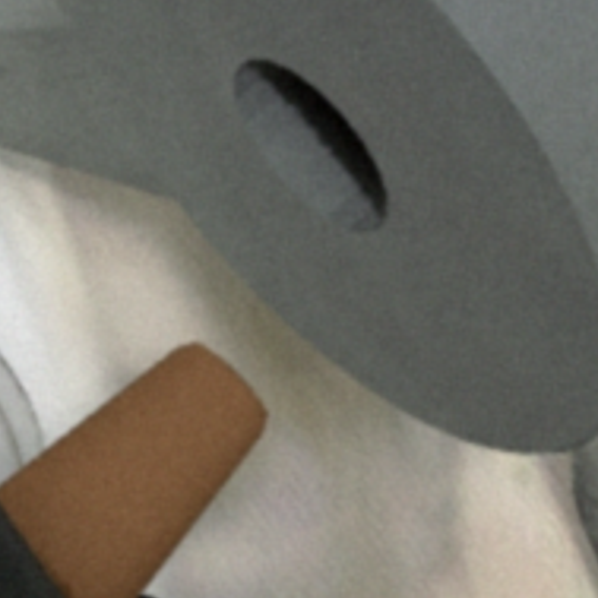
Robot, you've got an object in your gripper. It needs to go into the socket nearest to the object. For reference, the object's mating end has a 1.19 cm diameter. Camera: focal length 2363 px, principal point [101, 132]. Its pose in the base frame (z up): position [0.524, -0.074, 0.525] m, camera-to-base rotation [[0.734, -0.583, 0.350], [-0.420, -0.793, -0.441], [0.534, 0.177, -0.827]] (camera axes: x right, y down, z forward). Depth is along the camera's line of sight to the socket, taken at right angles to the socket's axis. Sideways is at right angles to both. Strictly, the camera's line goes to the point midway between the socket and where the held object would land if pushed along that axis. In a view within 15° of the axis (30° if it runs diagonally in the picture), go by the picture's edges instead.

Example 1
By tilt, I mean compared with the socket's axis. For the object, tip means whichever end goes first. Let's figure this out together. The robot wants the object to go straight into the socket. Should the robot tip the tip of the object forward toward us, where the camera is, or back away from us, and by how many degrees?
Back away from us, 12 degrees.
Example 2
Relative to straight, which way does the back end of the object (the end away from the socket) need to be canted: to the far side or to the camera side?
Camera side
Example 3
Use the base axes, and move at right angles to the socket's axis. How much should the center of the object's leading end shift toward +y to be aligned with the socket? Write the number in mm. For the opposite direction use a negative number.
8
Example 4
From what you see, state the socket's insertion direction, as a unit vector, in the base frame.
[1.00, 0.00, 0.00]
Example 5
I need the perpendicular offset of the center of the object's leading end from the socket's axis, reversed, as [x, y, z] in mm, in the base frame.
[0.0, 7.6, -3.4]
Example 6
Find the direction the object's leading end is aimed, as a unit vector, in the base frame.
[0.98, 0.18, 0.12]
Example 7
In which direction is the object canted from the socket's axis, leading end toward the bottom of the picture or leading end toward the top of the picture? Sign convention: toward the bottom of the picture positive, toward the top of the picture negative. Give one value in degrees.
-5
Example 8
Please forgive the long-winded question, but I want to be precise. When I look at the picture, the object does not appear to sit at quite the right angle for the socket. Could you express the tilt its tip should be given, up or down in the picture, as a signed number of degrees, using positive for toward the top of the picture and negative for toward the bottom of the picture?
-5°
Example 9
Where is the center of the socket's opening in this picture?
[309, 146]
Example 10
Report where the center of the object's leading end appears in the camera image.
[234, 375]
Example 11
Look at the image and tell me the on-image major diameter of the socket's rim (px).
215
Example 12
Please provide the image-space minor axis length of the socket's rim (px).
88
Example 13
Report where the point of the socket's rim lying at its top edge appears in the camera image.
[239, 65]
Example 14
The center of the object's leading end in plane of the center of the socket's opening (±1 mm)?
no
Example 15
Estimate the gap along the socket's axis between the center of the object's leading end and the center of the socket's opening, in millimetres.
14
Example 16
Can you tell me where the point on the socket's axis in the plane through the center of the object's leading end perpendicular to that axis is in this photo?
[157, 273]
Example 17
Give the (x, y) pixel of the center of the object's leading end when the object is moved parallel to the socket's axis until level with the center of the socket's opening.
[383, 246]
